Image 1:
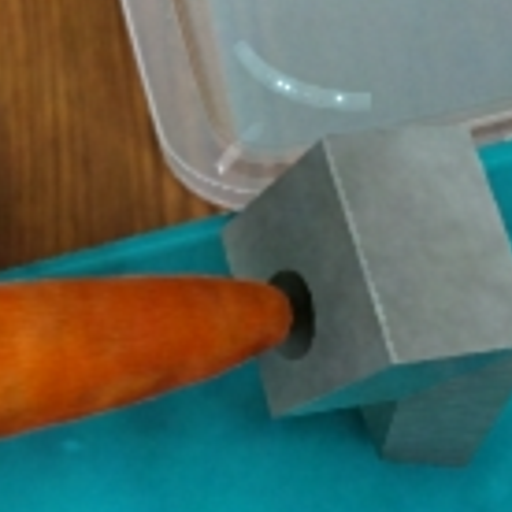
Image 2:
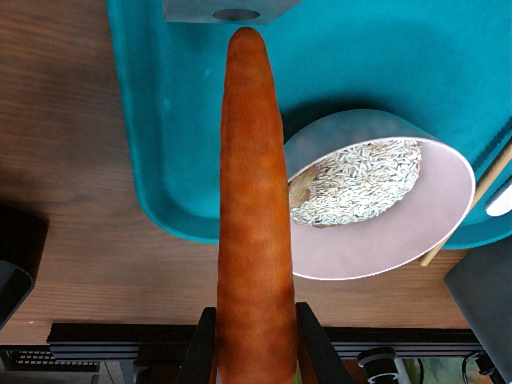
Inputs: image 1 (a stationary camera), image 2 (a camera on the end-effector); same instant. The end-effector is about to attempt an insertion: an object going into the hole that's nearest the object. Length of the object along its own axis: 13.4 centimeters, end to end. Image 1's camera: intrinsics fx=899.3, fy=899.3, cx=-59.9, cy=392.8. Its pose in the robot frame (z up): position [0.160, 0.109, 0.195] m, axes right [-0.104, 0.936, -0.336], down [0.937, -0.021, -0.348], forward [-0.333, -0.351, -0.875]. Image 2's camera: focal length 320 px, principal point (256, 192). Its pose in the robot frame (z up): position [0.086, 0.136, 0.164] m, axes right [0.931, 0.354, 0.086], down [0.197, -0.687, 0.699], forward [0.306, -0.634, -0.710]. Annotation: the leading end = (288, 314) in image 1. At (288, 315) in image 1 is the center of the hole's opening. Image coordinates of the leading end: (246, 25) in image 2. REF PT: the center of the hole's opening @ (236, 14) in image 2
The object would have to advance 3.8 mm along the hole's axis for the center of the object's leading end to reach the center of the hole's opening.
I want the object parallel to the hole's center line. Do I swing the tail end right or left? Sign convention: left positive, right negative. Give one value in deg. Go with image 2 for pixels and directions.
0

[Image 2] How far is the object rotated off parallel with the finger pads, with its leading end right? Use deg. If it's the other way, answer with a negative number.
-1

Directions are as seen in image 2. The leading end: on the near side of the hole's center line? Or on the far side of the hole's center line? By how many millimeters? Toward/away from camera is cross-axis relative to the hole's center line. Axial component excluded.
near side, 5 mm

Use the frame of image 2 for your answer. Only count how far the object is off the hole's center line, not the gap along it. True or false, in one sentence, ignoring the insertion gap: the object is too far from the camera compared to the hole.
False, it is not too far from the camera.

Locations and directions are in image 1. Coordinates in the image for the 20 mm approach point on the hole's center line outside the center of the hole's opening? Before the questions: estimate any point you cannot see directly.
(167, 330)

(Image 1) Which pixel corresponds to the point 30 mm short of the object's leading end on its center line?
(93, 337)

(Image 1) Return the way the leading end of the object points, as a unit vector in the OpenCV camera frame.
[0.96, -0.13, 0.23]

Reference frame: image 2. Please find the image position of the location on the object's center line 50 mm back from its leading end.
(251, 199)

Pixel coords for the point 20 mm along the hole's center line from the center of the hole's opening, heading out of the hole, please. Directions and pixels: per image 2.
(239, 88)

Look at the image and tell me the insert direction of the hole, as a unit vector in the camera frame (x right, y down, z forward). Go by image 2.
[-0.03, -0.96, -0.27]

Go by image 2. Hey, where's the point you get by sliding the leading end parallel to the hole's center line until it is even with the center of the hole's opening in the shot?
(245, 10)

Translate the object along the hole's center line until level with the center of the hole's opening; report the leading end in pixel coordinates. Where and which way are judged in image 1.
(311, 311)
